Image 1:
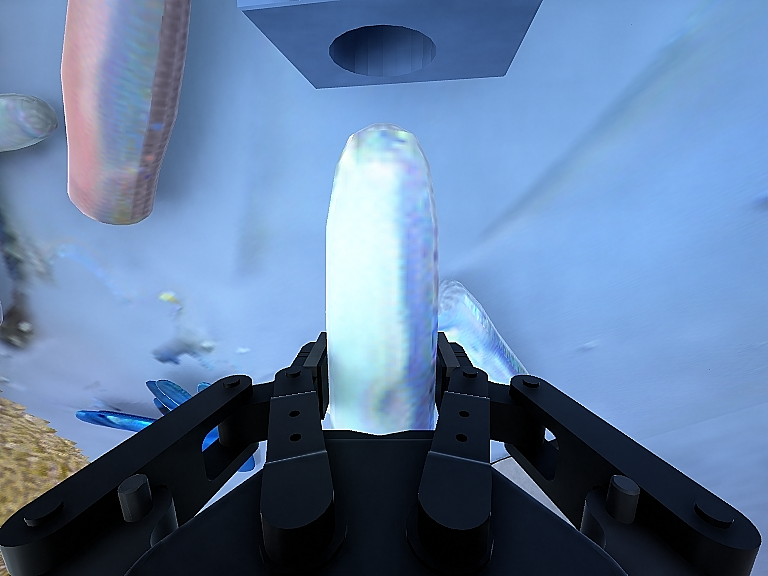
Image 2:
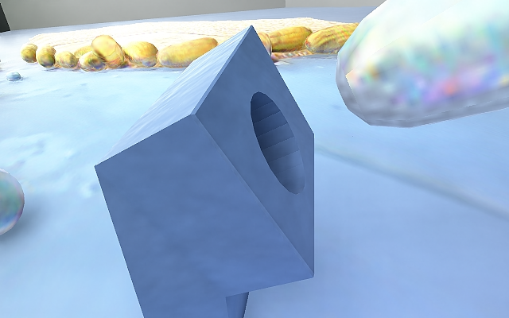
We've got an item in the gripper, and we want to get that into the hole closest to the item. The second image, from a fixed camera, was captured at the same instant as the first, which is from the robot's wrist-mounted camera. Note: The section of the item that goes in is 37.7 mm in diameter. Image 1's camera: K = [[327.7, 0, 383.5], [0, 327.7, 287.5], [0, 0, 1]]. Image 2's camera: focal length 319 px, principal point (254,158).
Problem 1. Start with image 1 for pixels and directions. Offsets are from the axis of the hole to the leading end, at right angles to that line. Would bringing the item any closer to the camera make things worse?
Yes
